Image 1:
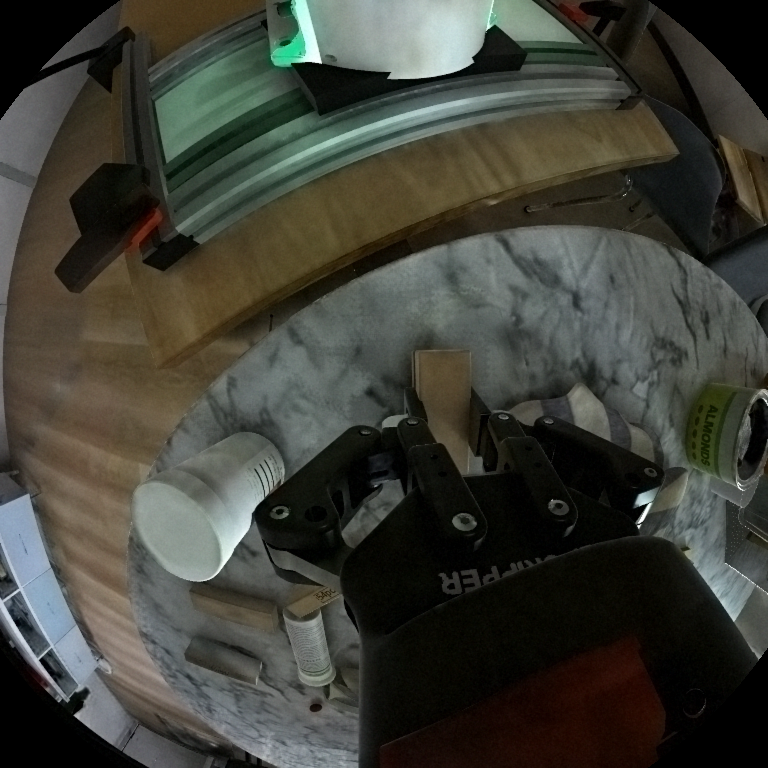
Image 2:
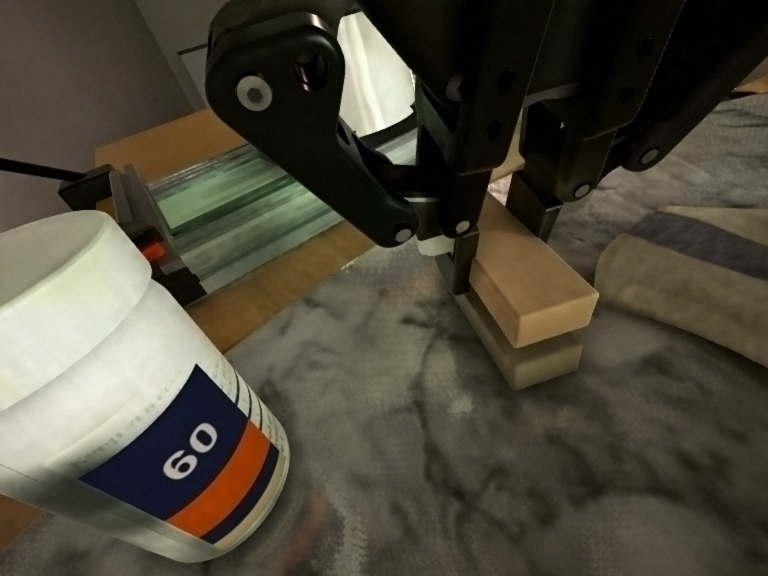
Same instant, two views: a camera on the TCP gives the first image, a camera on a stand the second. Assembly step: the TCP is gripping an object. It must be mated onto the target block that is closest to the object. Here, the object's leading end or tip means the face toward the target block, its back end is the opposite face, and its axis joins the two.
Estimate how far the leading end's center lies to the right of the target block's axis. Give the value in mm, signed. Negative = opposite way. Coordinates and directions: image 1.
0
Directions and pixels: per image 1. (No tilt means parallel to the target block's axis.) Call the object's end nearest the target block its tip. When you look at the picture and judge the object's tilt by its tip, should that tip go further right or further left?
The tip should go further right.
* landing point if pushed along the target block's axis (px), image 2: (494, 289)
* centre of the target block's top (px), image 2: (495, 288)
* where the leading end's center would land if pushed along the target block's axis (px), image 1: (436, 418)
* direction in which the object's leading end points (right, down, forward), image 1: [-0.03, -0.15, 0.99]
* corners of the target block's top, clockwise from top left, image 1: (413, 349), (458, 349), (457, 478), (415, 481)
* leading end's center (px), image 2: (494, 266)
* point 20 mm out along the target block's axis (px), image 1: (443, 425)
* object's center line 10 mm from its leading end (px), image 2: (495, 245)
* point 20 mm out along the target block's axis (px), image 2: (494, 249)
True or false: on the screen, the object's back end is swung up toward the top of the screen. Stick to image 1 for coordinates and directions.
False
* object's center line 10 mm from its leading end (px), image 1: (443, 428)
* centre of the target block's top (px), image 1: (437, 417)
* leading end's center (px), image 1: (439, 422)
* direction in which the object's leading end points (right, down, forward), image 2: [0.17, 0.71, 0.68]
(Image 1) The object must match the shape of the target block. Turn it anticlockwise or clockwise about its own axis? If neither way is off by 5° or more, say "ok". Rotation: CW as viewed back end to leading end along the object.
ok
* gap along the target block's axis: 12 mm
